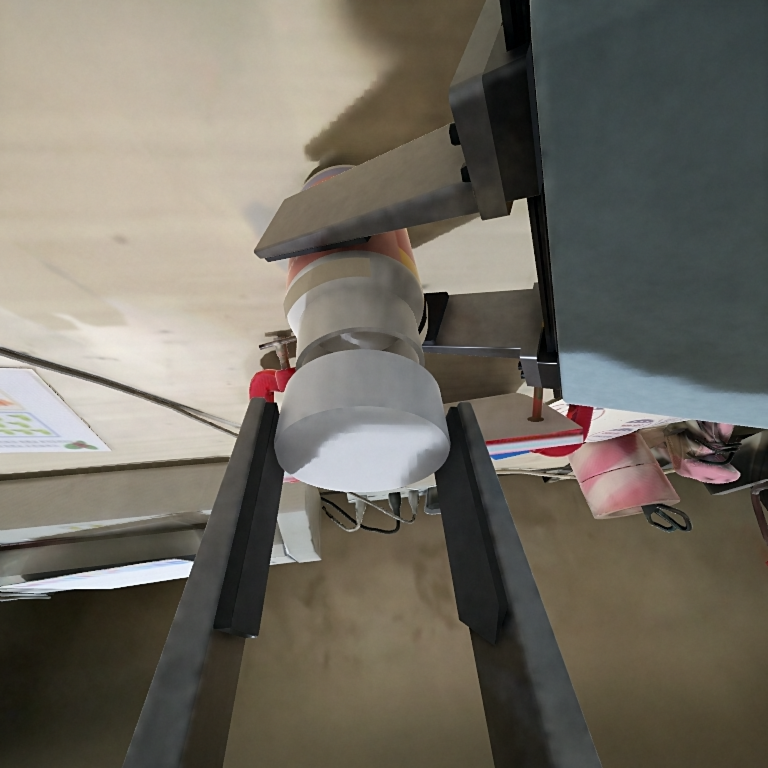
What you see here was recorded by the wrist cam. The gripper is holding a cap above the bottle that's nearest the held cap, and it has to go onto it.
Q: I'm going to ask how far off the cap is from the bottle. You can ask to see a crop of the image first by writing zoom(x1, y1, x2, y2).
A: zoom(250, 240, 500, 490)
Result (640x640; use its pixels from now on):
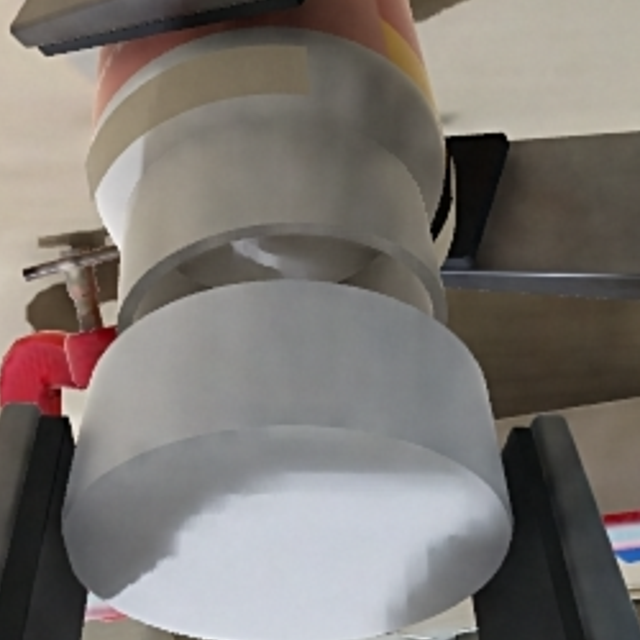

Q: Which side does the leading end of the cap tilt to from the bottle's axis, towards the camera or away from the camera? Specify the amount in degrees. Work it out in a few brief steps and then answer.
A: Leading end at (290, 425)
10 mm back along its center line: (290, 489)
If it were straight, that would be at (297, 493)
The difference has a component of 4.3 px towards the camera
At about 3.48 px/mm, that's 4.3 / 3.48 = 1.2 mm
Its rear end leans asin(1.2 / 10) = 7° that way, so its leading end points away from the camera
Answer: away, 7°

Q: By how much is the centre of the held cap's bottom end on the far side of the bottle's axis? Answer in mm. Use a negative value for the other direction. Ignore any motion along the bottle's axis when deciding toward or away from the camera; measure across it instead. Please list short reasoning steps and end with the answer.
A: Leading end at (290, 425), bottle at (286, 339)
Gap along the axis ≈ 13.9 mm
Pushed straight on, it lands at (282, 341)
Its miss has a component of 1.7 px away from the camera
Scale that way ≈ 4.15 px/mm
Offset = 1.7 / 4.15 = 0.4 mm
Answer: 0.4

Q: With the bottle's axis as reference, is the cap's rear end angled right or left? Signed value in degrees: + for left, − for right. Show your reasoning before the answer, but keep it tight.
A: Leading end at (290, 425)
10 mm back along its center line: (290, 489)
If it were straight, that would be at (297, 493)
The difference has a component of 6.2 px left
At about 7.99 px/mm, that's 6.2 / 7.99 = 0.8 mm
Its rear end leans asin(0.8 / 10) = 5° that way, so its leading end points right
Answer: 5
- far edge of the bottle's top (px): (293, 422)
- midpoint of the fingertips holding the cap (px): (288, 483)
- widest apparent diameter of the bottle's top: 331 px
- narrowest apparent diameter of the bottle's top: 199 px
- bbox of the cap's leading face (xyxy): [86, 280, 487, 525]
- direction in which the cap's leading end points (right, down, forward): [-0.04, -0.75, 0.66]
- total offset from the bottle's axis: 0.7 mm
